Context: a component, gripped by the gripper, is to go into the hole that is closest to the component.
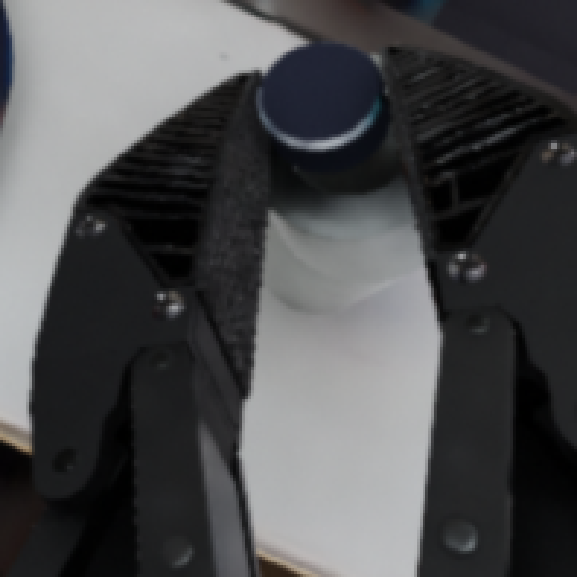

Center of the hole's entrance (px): [350, 140]
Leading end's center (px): [329, 122]
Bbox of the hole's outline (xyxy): [288, 87, 414, 196]
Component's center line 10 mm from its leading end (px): [321, 98]
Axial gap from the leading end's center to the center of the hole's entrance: 6.3 mm
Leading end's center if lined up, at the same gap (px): [346, 125]
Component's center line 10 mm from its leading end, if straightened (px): [321, 97]

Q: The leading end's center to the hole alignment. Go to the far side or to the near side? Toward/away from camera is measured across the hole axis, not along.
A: Near side

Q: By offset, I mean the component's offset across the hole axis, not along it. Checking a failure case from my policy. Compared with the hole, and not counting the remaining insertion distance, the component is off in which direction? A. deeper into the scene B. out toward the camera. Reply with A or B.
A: A
